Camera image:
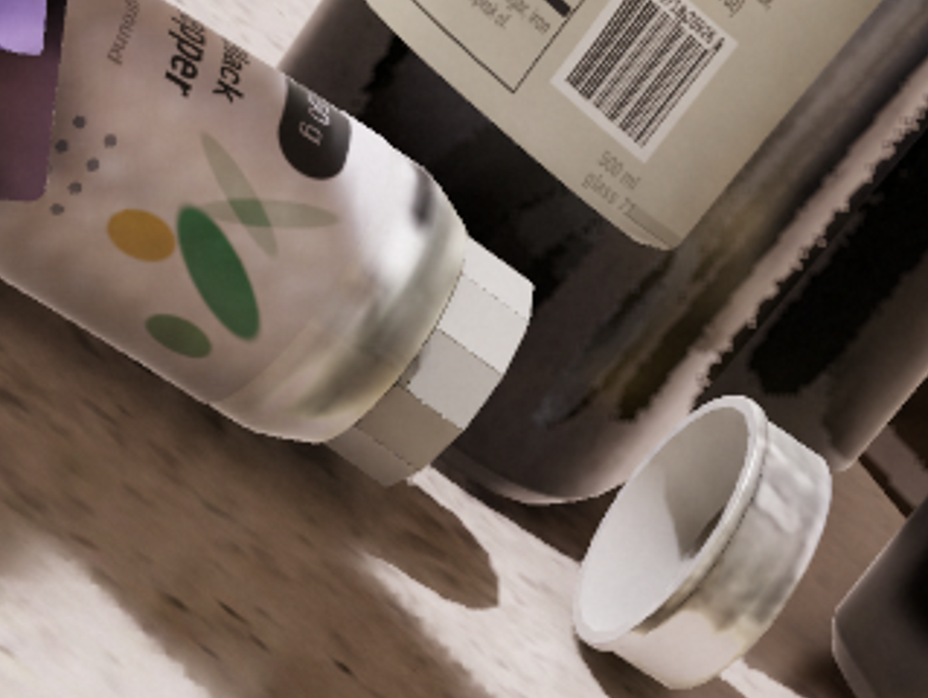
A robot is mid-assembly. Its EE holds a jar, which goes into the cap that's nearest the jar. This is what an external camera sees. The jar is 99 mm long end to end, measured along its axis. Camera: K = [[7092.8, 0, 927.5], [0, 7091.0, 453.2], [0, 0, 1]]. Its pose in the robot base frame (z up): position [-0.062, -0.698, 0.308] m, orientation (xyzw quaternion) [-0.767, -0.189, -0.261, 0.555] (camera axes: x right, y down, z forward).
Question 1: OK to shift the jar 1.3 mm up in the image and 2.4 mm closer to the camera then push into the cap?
Yes. It's already straight, so go ahead.
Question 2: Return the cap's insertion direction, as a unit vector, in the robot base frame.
[0.98, 0.21, -0.05]
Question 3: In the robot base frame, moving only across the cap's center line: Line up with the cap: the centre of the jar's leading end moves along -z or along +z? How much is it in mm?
2.0 mm +z
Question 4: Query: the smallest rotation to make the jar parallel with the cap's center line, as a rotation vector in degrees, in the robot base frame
[0, 0, 1]
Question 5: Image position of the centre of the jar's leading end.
(450, 379)
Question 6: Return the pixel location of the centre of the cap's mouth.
(665, 519)
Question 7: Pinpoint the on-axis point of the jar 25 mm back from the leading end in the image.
(314, 281)
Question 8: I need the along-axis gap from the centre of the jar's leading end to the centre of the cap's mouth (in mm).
38.5
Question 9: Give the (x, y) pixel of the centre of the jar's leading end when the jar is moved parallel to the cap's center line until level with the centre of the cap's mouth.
(655, 523)
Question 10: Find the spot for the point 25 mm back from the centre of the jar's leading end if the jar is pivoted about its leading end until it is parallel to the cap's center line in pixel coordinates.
(314, 283)
